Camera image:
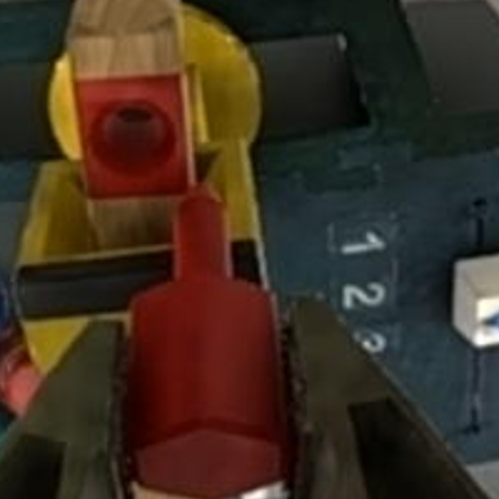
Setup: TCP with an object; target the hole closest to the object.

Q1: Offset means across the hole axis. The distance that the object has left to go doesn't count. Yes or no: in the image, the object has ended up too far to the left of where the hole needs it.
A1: No

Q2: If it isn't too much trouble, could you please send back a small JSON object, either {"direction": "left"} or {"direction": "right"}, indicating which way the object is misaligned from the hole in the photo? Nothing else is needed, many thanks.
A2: {"direction": "right"}

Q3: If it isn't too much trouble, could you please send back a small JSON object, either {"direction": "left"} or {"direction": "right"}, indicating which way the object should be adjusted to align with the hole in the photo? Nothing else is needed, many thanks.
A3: {"direction": "left"}

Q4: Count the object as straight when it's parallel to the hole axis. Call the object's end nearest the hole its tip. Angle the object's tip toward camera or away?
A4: away

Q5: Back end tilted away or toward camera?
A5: away

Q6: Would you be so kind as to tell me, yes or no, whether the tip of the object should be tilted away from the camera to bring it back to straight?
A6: Yes

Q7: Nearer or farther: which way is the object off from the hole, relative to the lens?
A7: Farther
